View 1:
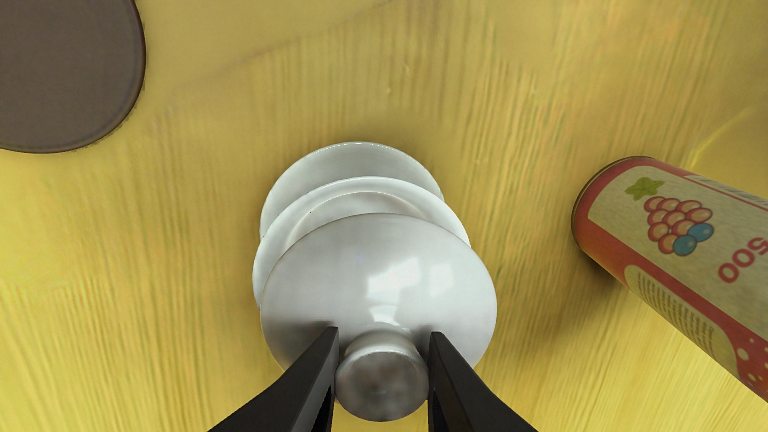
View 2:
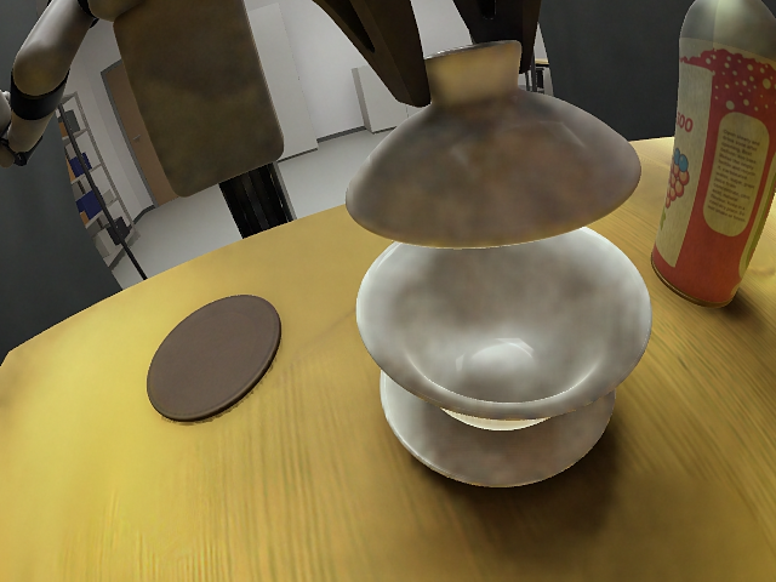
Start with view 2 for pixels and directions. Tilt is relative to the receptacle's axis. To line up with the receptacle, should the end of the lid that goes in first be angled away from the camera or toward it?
toward
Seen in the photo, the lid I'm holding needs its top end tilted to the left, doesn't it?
No
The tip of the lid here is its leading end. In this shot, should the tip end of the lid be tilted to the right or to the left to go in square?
It should be tilted to the left.
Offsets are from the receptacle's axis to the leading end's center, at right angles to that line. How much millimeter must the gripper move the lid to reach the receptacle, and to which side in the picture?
4 mm to the right
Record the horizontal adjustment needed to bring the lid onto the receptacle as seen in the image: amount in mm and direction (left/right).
4 mm right
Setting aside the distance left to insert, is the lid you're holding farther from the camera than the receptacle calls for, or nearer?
Farther
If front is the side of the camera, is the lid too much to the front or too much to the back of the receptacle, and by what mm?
Too much to the back, 6 mm.
